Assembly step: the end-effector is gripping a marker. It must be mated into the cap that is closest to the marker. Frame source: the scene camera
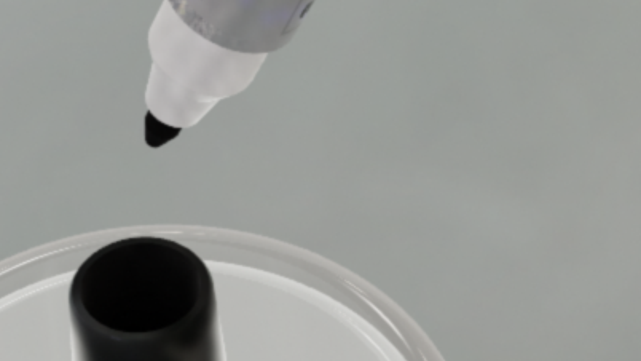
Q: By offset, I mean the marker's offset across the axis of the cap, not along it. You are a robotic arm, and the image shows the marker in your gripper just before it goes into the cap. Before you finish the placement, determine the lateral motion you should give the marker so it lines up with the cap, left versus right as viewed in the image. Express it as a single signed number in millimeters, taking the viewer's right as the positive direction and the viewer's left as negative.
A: -3.0 mm
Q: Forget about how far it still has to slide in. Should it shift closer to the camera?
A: Yes
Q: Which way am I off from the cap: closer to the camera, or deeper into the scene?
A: Deeper into the scene.
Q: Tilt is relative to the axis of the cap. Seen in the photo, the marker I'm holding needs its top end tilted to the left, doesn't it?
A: Yes
